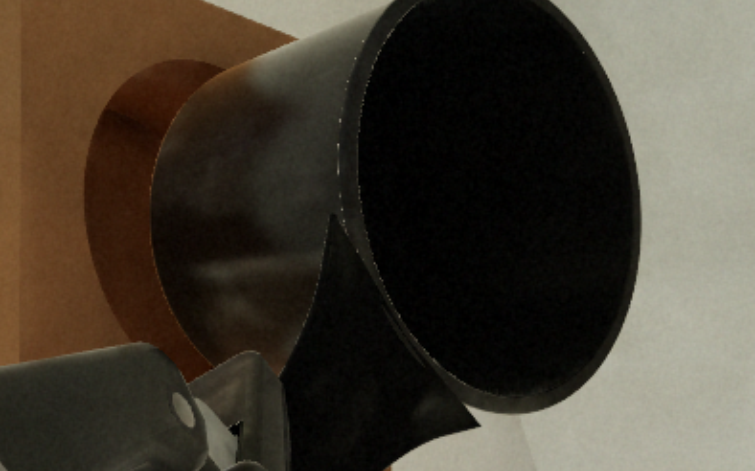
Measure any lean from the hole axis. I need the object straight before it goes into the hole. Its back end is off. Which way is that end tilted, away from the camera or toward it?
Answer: Toward the camera.
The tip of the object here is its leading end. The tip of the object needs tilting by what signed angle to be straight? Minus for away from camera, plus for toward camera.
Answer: +9.0°
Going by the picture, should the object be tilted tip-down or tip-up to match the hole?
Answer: tip-down
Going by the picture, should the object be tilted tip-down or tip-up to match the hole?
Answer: tip-down
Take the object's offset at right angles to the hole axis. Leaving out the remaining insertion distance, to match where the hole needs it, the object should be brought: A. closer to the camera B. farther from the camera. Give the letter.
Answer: A
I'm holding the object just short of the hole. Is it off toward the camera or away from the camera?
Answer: It's off away from the camera.
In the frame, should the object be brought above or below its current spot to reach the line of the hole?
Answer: Above
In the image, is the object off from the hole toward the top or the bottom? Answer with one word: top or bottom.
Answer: bottom
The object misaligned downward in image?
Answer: Yes
